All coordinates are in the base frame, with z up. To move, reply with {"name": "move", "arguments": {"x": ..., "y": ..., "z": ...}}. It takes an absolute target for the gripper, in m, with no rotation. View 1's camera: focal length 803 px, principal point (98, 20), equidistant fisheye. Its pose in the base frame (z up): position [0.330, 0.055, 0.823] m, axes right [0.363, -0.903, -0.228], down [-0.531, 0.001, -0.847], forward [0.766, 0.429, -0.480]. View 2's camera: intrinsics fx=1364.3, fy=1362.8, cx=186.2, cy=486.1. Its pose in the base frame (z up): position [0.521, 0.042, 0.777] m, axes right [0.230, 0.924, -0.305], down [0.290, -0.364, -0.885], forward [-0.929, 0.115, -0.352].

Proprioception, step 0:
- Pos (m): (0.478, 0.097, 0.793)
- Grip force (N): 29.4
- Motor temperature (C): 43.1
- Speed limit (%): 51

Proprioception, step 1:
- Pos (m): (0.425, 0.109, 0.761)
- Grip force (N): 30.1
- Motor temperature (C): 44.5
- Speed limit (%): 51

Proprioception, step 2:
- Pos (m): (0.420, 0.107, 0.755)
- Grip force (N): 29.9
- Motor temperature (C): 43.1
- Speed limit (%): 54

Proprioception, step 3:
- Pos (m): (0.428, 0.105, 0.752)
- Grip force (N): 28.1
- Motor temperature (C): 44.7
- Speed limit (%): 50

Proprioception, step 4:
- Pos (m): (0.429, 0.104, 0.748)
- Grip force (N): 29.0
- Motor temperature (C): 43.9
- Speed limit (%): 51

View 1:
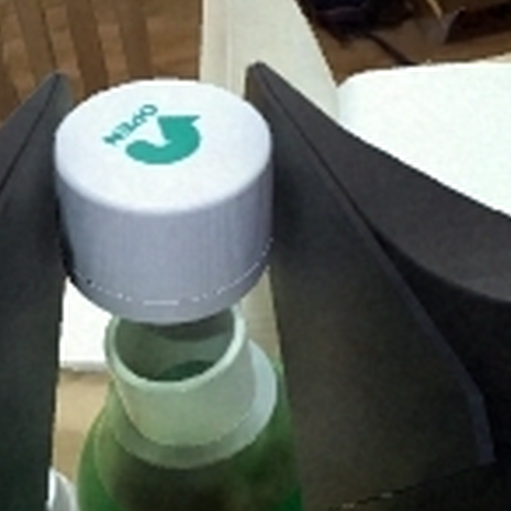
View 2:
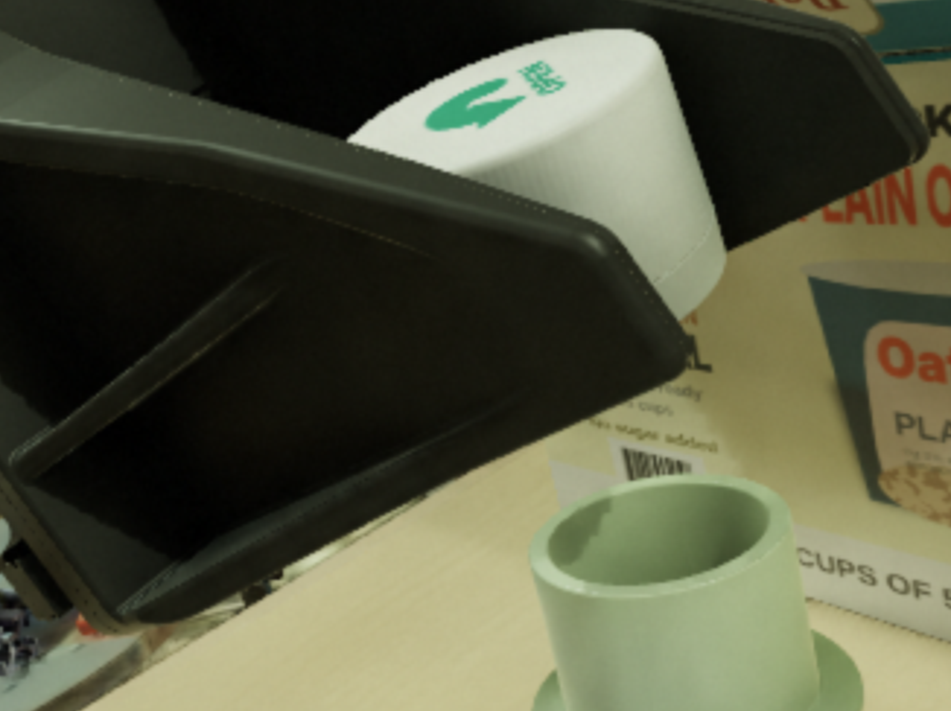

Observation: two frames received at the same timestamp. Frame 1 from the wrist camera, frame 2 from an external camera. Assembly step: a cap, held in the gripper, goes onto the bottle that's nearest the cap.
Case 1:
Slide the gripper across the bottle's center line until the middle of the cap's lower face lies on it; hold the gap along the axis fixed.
{"name": "move", "arguments": {"x": 0.431, "y": 0.108, "z": 0.748}}
